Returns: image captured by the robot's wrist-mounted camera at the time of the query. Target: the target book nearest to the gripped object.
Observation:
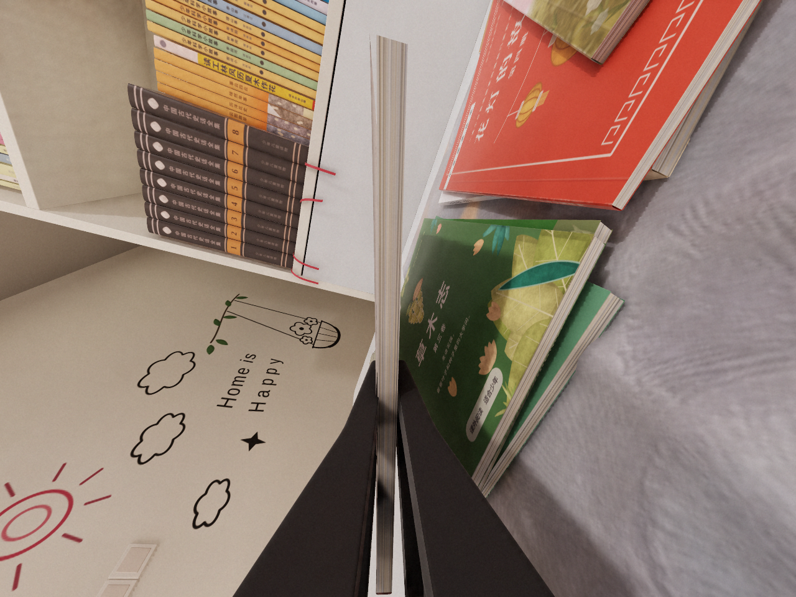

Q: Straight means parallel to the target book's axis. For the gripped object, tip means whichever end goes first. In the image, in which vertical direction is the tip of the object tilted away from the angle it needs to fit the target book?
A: Up
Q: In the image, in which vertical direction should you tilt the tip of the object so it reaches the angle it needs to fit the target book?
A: Down
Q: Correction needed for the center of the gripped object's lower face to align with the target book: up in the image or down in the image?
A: Down
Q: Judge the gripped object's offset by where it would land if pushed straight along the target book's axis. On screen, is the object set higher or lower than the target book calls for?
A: higher
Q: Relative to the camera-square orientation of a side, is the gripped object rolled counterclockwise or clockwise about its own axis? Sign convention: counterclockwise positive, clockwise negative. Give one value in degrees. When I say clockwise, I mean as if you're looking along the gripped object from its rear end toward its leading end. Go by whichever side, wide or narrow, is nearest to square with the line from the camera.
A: -13
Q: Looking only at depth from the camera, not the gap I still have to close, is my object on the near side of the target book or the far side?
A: It's on the near side.
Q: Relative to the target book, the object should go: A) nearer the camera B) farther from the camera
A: B
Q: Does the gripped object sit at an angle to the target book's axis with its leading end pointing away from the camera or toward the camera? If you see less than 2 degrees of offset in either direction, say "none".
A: Toward
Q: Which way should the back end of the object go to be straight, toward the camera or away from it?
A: Toward the camera, by 10°.
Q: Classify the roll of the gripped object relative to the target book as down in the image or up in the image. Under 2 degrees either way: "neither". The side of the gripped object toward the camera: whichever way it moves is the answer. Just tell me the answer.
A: Up
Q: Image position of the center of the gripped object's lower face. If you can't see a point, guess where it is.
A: (390,298)
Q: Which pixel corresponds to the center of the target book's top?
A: (422,324)
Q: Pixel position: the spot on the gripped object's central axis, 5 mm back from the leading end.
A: (383,298)
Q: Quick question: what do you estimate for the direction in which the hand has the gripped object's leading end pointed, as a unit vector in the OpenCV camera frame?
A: [1.00, 0.01, 0.05]
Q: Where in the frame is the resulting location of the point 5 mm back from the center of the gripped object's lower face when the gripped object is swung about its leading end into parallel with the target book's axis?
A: (383,297)
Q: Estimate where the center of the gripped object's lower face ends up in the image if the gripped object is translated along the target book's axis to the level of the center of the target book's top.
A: (433,309)
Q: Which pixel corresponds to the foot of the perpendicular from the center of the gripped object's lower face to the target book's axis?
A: (382,315)
